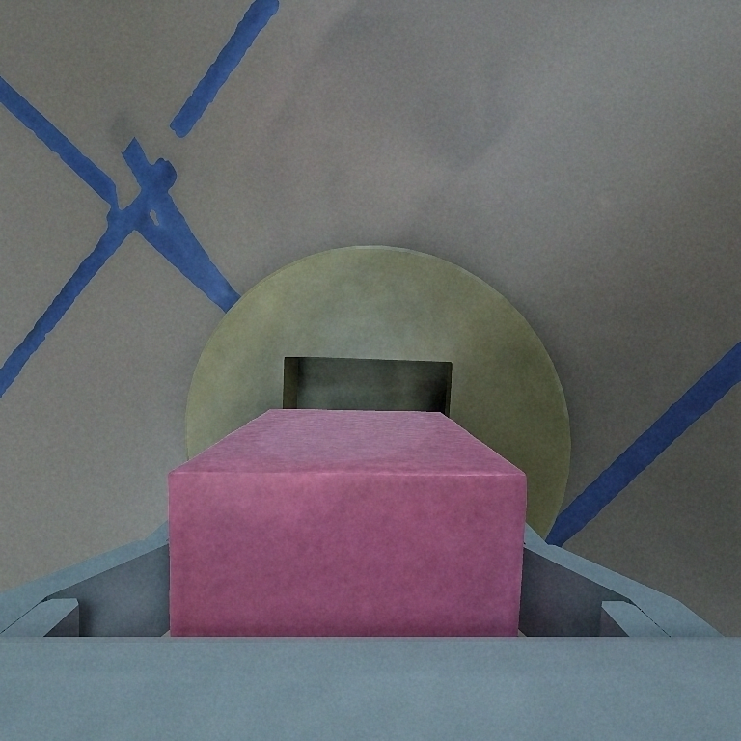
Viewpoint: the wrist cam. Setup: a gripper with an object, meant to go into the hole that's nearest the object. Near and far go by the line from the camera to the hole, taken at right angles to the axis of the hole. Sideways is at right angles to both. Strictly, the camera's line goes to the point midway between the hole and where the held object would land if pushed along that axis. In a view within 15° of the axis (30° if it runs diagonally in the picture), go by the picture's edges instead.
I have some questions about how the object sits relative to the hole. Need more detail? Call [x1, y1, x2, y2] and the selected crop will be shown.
[150, 260, 580, 690]
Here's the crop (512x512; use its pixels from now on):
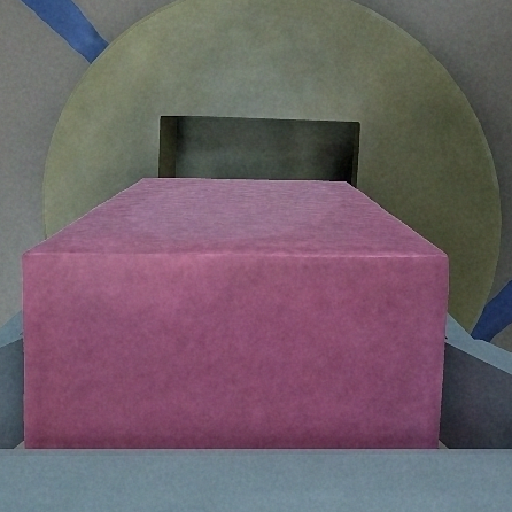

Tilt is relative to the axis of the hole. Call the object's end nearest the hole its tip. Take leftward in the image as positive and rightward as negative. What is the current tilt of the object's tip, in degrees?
9°

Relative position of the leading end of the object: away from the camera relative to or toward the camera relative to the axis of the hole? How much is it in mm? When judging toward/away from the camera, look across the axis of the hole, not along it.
away, 15.1 mm

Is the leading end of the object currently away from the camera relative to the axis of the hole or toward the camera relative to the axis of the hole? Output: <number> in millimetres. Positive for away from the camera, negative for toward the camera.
15.1
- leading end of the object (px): x=242, y=279
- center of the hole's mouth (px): x=252, y=218
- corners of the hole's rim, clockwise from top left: x=158, y=114, x=360, y=121, x=350, y=327, x=154, y=306
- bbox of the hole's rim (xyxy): [154, 114, 360, 327]
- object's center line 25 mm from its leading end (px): x=239, y=327
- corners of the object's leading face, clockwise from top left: x=141, y=176, x=345, y=180, x=338, y=377, x=139, y=376
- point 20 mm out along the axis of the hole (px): x=239, y=239
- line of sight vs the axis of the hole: 18 degrees
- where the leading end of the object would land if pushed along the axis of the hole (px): x=246, y=269
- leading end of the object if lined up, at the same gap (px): x=248, y=225
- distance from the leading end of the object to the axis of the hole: 16.0 mm
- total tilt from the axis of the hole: 10 degrees
